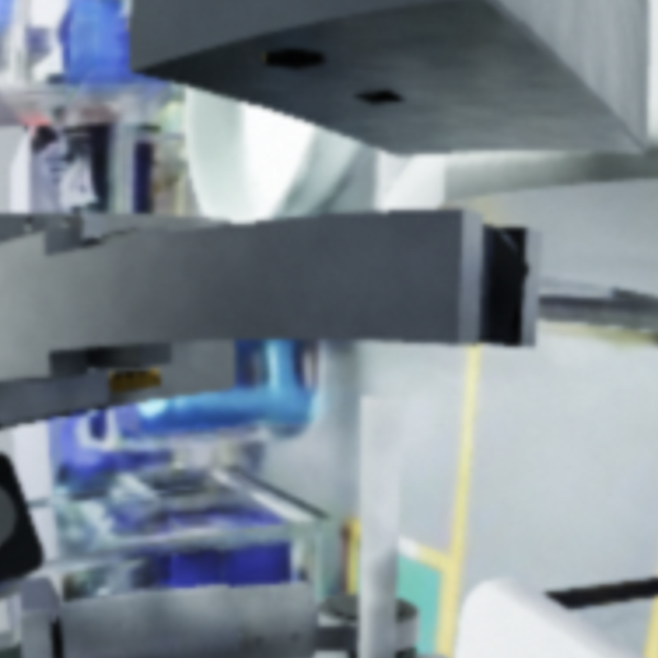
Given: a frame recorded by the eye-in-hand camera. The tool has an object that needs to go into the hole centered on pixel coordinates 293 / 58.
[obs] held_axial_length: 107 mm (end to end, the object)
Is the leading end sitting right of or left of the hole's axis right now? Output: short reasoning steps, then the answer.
Leading end at (381, 397), hole at (293, 58)
Gap along the axis ≈ 34.8 mm
Pushed straight in, it lands at (389, 57)
Its miss has a component of 96.6 px right
Scale that way ≈ 10.91 px/mm
Offset = 96.6 / 10.91 = 8.9 mm
Final answer: right

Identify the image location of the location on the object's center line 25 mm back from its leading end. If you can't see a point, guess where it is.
(377, 634)

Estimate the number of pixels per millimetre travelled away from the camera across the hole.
3.2

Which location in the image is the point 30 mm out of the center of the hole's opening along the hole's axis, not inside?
(289, 348)

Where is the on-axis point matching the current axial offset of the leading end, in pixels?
(289, 396)

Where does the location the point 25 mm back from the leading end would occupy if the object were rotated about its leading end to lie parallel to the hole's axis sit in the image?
(376, 638)

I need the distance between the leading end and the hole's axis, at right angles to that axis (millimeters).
8.9 mm

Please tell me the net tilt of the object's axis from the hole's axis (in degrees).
2°
